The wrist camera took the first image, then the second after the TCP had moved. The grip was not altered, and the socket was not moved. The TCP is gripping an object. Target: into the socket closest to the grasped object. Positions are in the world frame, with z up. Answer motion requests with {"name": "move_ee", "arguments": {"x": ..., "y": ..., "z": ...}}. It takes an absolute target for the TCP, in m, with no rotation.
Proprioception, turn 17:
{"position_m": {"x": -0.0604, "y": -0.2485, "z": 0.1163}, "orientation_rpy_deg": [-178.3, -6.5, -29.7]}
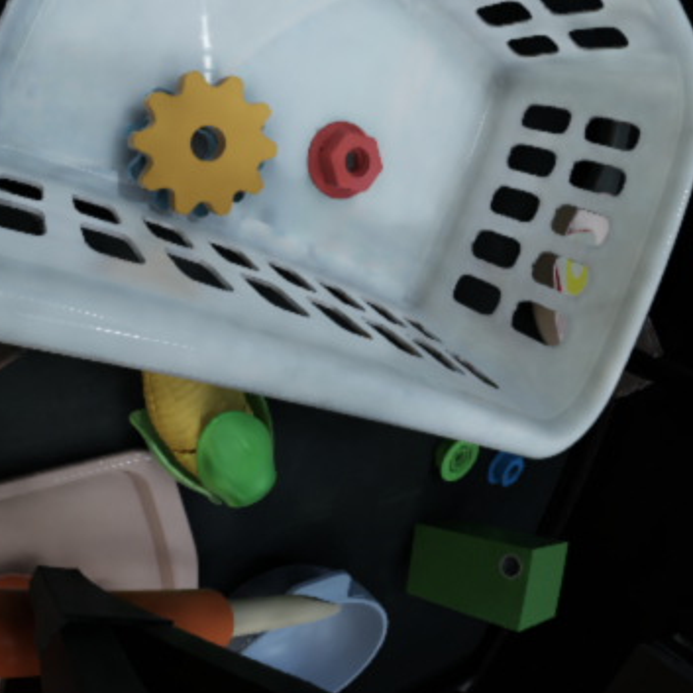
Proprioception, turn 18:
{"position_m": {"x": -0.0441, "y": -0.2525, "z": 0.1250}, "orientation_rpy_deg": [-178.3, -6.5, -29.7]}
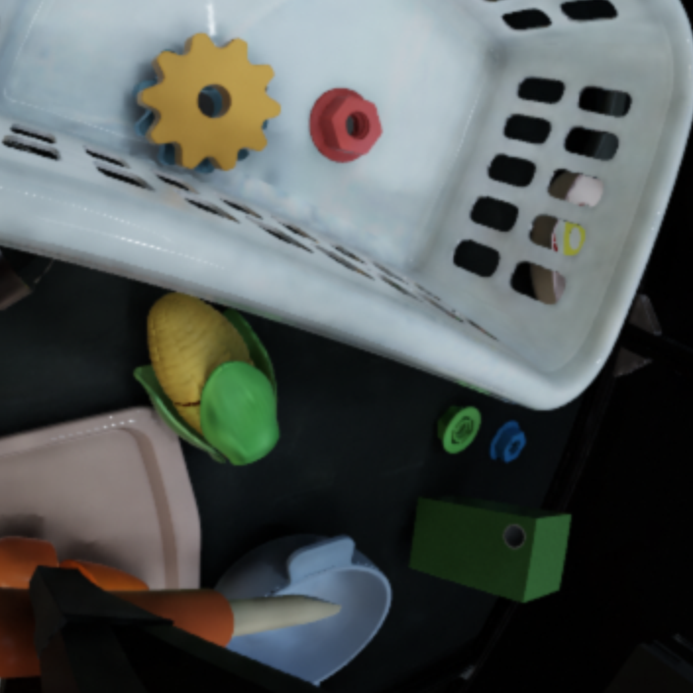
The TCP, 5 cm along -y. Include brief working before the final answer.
Now at {"x": -0.0441, "y": -0.2525, "z": 0.1250}
Move by {"x": 0.0000, "y": -0.0500, "z": 0.0000}
x: -0.0441 + 0.0000 = -0.0441
y: -0.2525 - 0.0500 = -0.3025
z: 0.1250 + 0.0000 = 0.1250
Answer: {"name": "move_ee", "arguments": {"x": -0.0441, "y": -0.3025, "z": 0.1250}}
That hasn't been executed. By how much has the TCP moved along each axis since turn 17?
{"x": 0.0163, "y": -0.0040, "z": 0.0087}
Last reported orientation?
[-178.3, -6.5, -29.7]
